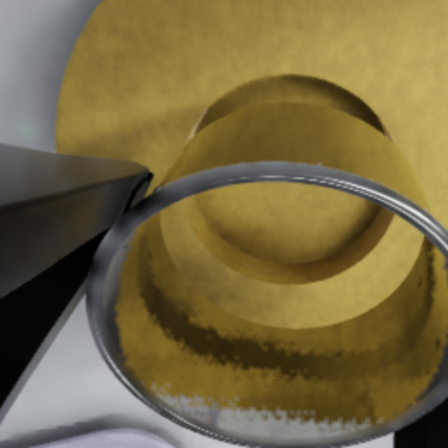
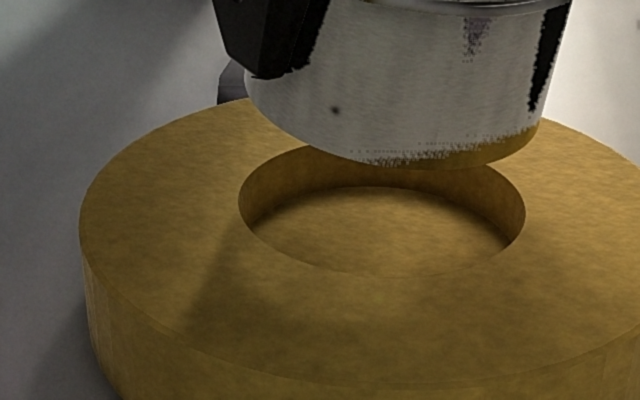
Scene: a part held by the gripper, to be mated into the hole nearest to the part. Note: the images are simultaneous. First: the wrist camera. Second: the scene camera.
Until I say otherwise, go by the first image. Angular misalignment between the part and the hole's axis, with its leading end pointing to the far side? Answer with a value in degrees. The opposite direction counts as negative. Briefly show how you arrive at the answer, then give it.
If it were straight, the part would be seen about 26° from end-on
It's seen about 34° from end-on
Its tail end leans 34 - 26 = 8° to the far side, so its leading end points to the near side
=> -8
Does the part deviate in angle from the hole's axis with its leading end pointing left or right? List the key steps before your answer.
Leading end at (291, 235)
30 mm back along its center line: (283, 322)
If it were straight, that would be at (290, 306)
The difference has a component of 6.6 px left
At about 5.32 px/mm, that's 6.6 / 5.32 = 1.2 mm
Its tail end leans asin(1.2 / 30) = 2° that way, so its leading end points right
=> Right
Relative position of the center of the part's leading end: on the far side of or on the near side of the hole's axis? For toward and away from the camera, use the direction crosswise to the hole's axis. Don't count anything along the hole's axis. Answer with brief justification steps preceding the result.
The first image: leading end at (291, 235), hole at (289, 191)
The second image: leading end at (392, 89), hole at (381, 199)
Let g be the gap along the axis, d the offset away from the first image's camera, and s the offset to the right in the first image
s ≈ 0.6 mm
In the first image it looks 10.6 mm out along the axis: 0.35 g + 0.94 d - 0.01 s = 10.6
In the second image it looks 24.3 mm out along the axis: 0.88 g - 0.18 d + 0.44 s = 24.3
Solving: g = 27.5 mm, d = 1.0 mm
=> Far side
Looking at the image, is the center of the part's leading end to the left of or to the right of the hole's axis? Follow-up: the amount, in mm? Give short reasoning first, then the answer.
Leading end at (291, 235), hole at (289, 191)
Gap along the axis ≈ 27.6 mm
Pushed straight in, it lands at (291, 194)
Its miss has a component of 2.1 px right
Scale that way ≈ 3.31 px/mm
Offset = 2.1 / 3.31 = 0.6 mm
=> 0.6 mm right
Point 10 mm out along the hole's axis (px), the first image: (289, 204)
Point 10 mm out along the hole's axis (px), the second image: (383, 160)
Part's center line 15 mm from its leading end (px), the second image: (403, 27)
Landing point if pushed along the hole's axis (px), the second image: (386, 199)
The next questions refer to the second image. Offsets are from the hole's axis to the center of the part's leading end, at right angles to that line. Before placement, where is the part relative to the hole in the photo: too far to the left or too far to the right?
It's too far to the right.
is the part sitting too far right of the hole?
yes
